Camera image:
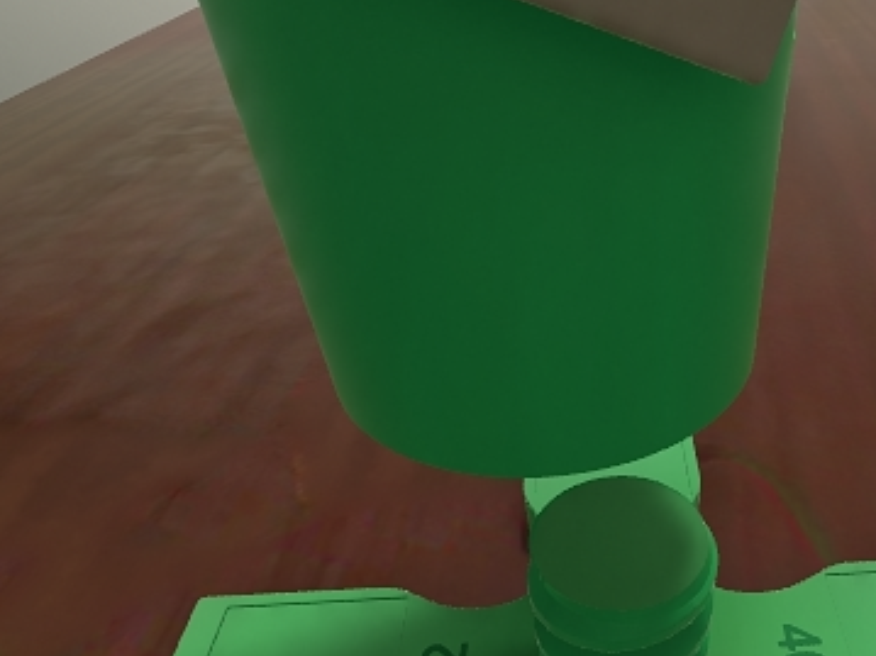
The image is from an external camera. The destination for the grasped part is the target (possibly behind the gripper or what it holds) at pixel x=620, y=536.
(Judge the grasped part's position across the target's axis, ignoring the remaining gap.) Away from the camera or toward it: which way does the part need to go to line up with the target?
toward
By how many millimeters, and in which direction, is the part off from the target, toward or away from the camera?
5.9 mm away from the camera
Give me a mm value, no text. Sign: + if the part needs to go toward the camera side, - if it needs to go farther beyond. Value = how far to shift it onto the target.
5.9
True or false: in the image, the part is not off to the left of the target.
False
